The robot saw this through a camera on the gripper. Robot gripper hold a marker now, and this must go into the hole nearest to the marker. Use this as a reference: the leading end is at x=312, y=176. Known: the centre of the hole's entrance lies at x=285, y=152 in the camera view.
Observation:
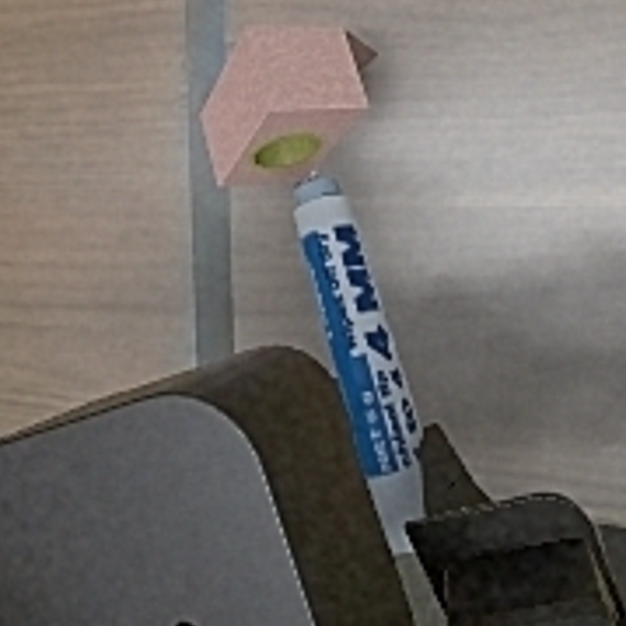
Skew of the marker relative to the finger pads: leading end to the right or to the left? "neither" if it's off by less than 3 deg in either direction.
neither
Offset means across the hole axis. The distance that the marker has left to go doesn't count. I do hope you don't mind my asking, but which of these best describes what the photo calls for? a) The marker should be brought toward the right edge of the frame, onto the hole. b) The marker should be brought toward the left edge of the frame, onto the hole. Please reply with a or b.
b
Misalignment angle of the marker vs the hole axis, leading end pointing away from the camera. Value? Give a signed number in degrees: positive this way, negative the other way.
0
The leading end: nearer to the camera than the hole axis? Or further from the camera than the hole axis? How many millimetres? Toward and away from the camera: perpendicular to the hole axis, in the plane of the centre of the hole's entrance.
Unclear from this view: somewhere between 6 mm further and 17 mm further. I'd look again from closer, or from another side.
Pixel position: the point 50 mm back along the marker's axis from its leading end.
x=360, y=340
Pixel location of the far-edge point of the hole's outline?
x=289, y=164
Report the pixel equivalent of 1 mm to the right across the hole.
3.6
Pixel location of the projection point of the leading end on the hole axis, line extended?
x=289, y=165
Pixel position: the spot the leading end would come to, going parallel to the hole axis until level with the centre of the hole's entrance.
x=308, y=163
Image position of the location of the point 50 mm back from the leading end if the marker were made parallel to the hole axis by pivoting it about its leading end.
x=360, y=340
